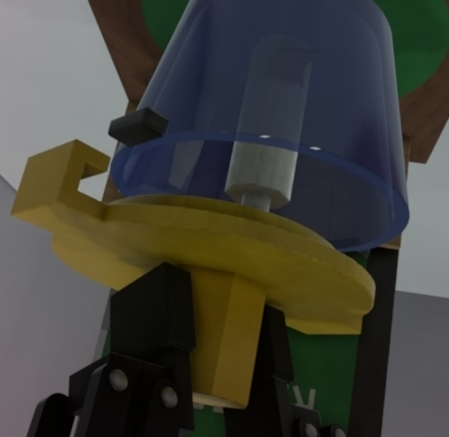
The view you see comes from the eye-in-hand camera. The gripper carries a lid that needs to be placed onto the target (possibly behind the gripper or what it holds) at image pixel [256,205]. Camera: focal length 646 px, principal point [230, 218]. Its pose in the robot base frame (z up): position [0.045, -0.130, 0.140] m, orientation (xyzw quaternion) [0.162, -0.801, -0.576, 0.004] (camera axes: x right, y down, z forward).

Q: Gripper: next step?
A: Move the lid 7 mm right. Then push it straight on.
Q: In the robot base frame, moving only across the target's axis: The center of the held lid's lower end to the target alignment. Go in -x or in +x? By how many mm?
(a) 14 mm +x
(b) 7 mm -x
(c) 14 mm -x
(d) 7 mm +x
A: b
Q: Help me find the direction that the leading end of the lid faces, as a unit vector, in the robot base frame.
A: [0.00, 0.01, -1.00]
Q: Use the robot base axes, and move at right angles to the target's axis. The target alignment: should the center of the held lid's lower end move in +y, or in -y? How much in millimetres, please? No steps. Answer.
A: 0 mm
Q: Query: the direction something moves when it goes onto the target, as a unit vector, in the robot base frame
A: [0.00, 0.00, -1.00]
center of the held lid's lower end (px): [220, 230]
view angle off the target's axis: 69 degrees
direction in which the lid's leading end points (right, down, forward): [0.18, -0.92, 0.34]
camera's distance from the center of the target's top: 14.7 cm
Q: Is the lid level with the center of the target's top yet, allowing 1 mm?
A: no
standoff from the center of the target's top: 8 mm
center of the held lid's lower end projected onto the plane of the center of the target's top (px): [227, 198]
